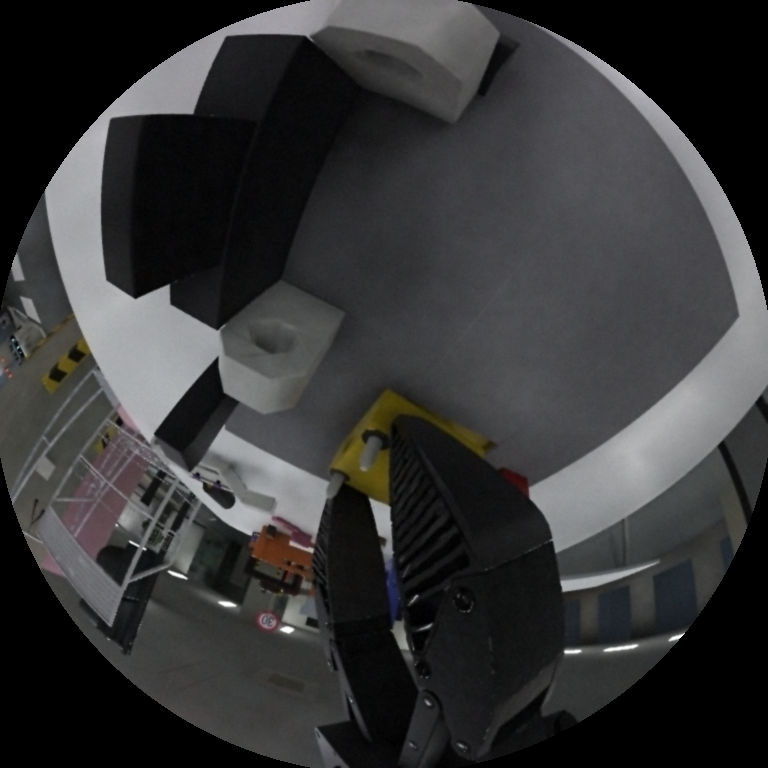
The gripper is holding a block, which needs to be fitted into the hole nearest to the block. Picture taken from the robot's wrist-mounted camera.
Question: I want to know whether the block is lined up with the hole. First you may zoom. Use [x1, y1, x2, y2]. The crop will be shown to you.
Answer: [270, 240, 610, 580]
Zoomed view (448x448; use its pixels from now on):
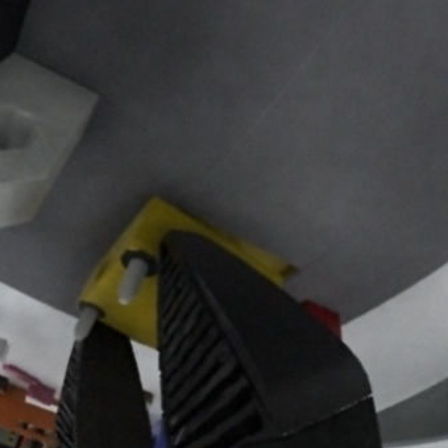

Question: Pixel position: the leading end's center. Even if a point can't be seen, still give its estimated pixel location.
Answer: (181, 270)

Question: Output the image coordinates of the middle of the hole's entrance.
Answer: (204, 277)

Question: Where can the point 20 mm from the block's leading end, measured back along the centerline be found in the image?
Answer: (164, 323)

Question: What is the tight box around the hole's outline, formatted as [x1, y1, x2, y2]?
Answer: [117, 209, 301, 321]

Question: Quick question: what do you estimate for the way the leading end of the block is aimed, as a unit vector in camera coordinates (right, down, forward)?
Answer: [0.30, -0.62, 0.73]

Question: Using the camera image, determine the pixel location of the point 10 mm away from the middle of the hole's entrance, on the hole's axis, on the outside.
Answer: (201, 301)

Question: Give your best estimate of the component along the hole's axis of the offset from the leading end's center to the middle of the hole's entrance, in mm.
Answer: 5

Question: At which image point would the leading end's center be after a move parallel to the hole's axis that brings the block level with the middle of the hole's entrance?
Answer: (183, 258)

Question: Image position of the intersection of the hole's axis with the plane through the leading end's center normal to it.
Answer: (203, 289)

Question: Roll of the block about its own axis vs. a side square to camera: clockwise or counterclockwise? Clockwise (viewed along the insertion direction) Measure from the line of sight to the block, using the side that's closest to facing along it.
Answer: clockwise

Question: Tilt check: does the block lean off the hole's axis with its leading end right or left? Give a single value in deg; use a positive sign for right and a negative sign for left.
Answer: 7

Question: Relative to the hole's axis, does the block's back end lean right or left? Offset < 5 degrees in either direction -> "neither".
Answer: left

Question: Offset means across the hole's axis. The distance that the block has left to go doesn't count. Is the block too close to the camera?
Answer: Yes.

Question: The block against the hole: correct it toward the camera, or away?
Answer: away
